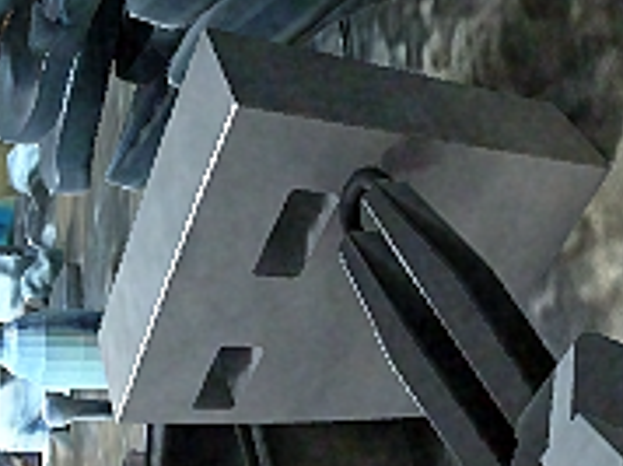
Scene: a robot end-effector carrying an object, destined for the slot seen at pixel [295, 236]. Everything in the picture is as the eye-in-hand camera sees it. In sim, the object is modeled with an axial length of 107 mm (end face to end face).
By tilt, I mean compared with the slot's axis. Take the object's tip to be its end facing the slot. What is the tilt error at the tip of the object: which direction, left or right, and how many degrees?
Left, 3°

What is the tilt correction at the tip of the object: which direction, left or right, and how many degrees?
Right, 3°

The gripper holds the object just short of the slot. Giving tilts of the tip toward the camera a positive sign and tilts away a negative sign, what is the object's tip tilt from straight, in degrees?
+2°

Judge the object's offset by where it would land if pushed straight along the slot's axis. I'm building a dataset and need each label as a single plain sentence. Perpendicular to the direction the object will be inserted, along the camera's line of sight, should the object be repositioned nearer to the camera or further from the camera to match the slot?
It should be repositioned further from the camera.

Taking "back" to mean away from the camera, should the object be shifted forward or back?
back

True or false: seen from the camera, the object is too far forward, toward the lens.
True

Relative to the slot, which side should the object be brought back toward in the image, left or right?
Left

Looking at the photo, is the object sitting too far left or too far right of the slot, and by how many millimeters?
Too far right, 13 mm

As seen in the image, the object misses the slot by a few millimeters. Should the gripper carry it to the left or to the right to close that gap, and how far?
To the left, 13 mm
